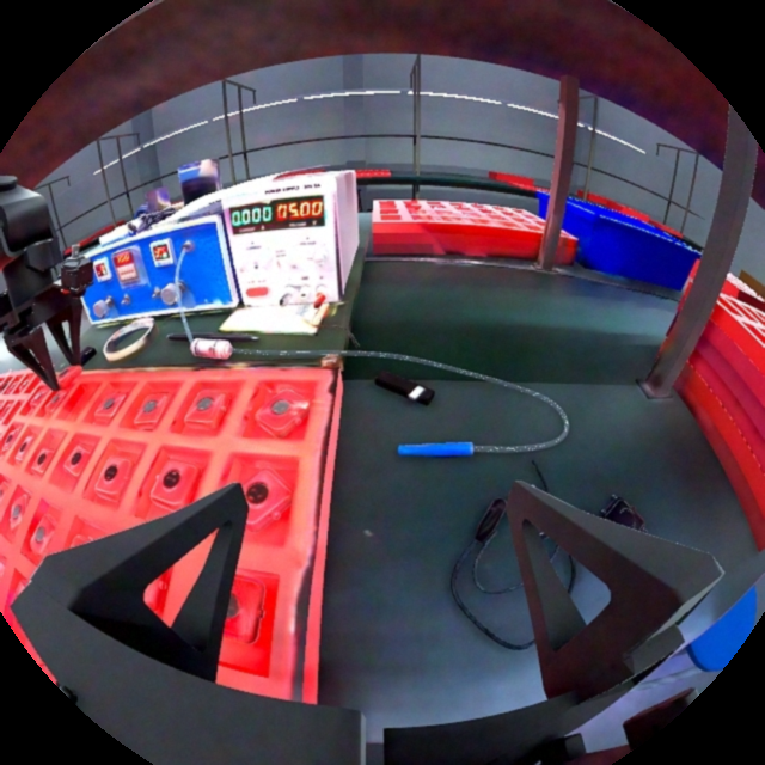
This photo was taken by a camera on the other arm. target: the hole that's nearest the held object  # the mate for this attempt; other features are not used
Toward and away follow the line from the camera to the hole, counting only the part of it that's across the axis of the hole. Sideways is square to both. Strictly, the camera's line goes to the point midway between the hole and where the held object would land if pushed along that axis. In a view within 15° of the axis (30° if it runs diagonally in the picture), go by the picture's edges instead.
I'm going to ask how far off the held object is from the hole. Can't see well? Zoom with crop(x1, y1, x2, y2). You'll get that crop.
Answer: crop(30, 350, 150, 470)
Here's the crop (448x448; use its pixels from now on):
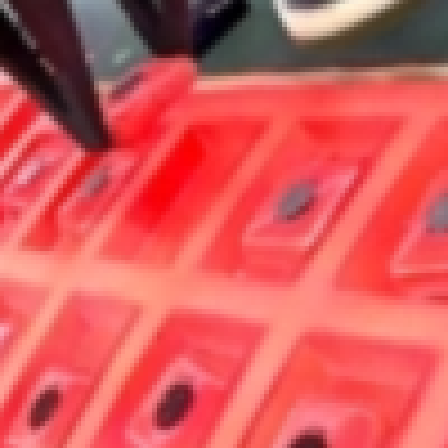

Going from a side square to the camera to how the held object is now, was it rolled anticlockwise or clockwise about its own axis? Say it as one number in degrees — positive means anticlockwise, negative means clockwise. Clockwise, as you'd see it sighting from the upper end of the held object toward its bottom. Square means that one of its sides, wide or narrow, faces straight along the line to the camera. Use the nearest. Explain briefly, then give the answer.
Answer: Across its bottom, its midline runs from (101, 155) to (178, 79)
Square to the camera, that would run from (91, 151) to (190, 81)
So it's rolled about 31° anticlockwise
Answer: 31

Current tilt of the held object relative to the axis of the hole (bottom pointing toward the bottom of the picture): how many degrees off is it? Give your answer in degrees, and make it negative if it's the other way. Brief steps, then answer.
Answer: Bottom at (140, 115)
10 mm back along its center line: (126, 87)
If it were straight, that would be at (124, 90)
The difference has a component of 4.0 px toward the top of the picture
At about 3.04 px/mm, that's 4.0 / 3.04 = 1.3 mm
Its upper end leans asin(1.3 / 10) = 7° that way, so its bottom points toward the bottom of the picture
Answer: 7

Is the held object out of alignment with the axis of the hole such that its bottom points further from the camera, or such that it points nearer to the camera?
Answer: nearer

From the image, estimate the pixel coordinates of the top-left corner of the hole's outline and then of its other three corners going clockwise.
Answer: (190, 125), (262, 124), (161, 267), (95, 258)

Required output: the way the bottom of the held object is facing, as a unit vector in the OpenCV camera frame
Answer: [0.03, 0.83, 0.55]

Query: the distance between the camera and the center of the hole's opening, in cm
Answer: 42.8 cm

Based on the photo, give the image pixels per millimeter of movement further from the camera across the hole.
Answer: 1.2

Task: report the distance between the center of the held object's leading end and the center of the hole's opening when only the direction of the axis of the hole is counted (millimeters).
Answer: 29.2 mm

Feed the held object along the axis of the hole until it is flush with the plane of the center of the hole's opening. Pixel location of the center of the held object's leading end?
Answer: (187, 185)
